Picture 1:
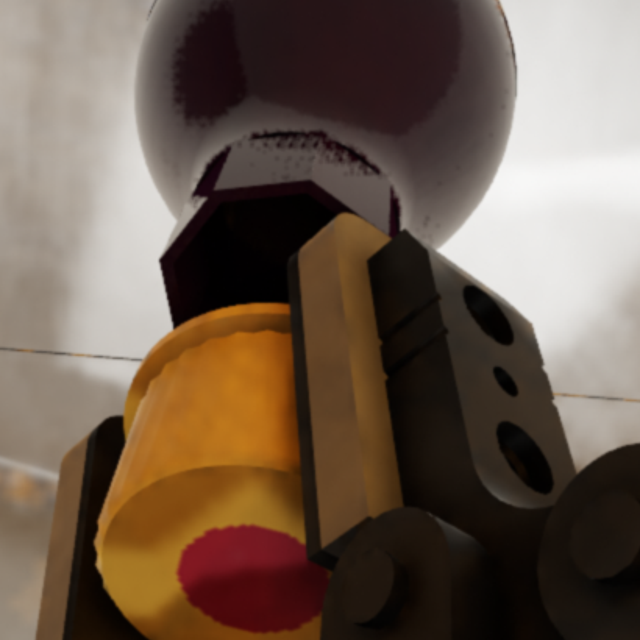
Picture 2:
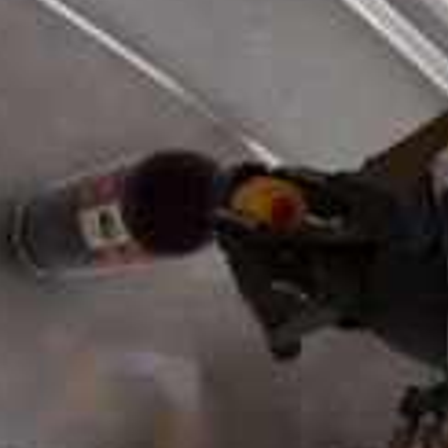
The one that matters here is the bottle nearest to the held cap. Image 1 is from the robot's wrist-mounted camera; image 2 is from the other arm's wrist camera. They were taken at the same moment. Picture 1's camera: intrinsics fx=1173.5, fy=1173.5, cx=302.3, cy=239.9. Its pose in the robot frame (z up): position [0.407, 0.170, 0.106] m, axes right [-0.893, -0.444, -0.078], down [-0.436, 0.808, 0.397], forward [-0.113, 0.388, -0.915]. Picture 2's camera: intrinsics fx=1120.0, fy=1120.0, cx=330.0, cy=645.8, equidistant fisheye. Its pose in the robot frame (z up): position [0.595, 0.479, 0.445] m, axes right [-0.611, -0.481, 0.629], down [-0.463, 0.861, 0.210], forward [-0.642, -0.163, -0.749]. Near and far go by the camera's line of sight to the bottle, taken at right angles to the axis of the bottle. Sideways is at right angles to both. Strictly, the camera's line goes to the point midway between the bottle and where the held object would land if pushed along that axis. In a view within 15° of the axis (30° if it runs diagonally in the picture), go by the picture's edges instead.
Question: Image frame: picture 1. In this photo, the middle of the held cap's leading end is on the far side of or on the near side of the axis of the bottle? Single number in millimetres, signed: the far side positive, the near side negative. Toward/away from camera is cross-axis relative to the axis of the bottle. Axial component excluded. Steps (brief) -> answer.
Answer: Picture 1: leading end at (282, 432), bottle at (280, 292)
Picture 2: leading end at (260, 210), bottle at (254, 187)
Let g be the gap along the axis, d the offset away from picture 1's camera, and s the offset to the right in picture 1
s ≈ 3.0 mm
In picture 1 it looks 14.1 mm out along the axis: 0.45 g + 0.89 d - 0.02 s = 14.1
In picture 2 it looks 0.6 mm out along the axis: 0.59 g - 0.47 d + 0.66 s = 0.6
Solving: g = 7.4 mm, d = 12.2 mm
Final answer: 12.2
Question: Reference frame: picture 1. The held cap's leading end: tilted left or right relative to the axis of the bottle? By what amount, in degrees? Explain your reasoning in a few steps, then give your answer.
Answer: Leading end at (282, 432)
10 mm back along its center line: (269, 501)
If it were straight, that would be at (272, 488)
The difference has a component of 1.1 px left
At about 10.32 px/mm, that's 1.1 / 10.32 = 0.1 mm
Its tail end leans asin(0.1 / 10) = 1° that way, so its leading end points right
Final answer: right, 1°
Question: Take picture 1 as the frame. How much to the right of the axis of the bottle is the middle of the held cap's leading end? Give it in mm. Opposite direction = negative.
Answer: 3.0
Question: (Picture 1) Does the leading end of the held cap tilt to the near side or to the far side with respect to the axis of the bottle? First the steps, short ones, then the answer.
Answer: Leading end at (282, 432)
10 mm back along its center line: (269, 501)
If it were straight, that would be at (272, 488)
The difference has a component of 13.6 px to the far side
At about 8.53 px/mm, that's 13.6 / 8.53 = 1.6 mm
Its tail end leans asin(1.6 / 10) = 9° that way, so its leading end points to the near side
Final answer: near side
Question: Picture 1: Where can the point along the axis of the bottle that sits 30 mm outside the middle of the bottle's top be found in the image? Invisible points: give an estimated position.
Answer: (245, 451)
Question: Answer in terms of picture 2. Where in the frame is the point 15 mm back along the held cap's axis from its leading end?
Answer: (277, 212)
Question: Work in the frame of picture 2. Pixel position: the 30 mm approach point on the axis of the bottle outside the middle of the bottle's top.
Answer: (292, 180)
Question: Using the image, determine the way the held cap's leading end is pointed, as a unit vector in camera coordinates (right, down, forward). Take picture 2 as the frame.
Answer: [-0.57, -0.36, 0.74]
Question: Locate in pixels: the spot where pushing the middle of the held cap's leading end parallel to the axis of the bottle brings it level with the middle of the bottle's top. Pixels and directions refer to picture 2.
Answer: (251, 212)
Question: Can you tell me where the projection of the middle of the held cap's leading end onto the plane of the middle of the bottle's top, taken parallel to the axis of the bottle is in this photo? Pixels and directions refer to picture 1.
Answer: (288, 395)
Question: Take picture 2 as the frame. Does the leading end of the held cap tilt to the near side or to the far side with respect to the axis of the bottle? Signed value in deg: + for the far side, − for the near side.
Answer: 6
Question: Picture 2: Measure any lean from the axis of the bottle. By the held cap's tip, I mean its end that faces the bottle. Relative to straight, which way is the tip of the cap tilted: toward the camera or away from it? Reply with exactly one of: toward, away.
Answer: away
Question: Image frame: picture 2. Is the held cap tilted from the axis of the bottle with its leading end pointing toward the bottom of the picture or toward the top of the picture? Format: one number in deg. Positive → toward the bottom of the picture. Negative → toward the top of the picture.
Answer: -7
